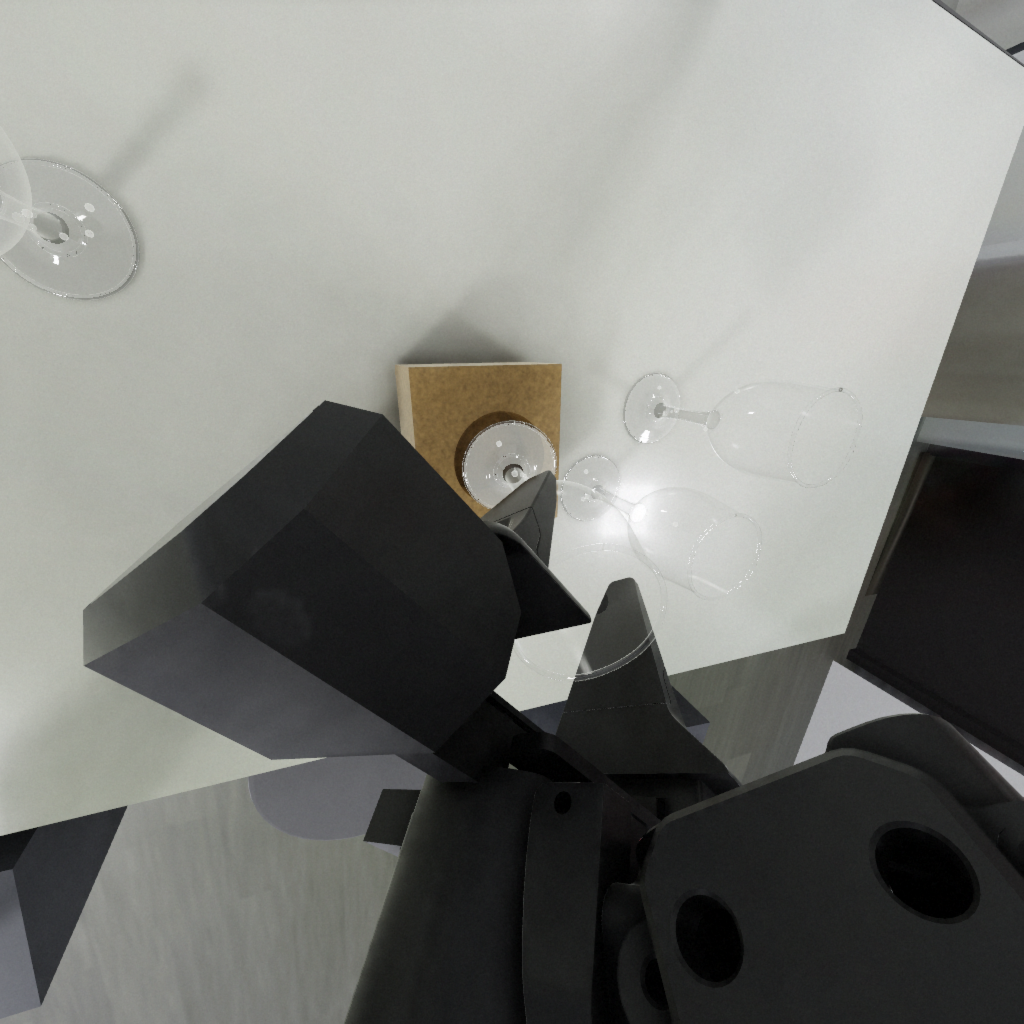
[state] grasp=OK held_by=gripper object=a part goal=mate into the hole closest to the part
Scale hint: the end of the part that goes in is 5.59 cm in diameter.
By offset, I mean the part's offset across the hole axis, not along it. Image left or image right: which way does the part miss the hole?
Image right
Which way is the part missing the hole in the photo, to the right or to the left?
It's missing it to the right.
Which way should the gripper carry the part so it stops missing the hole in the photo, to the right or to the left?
It should carry it to the left.
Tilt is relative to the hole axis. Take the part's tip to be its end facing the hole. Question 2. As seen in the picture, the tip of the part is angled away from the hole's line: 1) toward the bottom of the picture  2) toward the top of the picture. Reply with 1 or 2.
2
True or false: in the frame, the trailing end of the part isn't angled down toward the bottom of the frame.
False
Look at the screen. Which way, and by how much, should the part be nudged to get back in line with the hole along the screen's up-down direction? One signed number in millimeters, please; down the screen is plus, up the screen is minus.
-2.7 mm
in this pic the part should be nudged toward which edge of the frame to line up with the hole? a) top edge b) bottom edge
a
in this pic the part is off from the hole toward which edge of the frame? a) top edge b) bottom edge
b
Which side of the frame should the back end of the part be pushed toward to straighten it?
Right
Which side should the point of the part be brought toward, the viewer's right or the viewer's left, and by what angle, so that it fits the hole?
The viewer's left, 12°
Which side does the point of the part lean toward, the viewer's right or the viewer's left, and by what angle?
The viewer's right, 12°
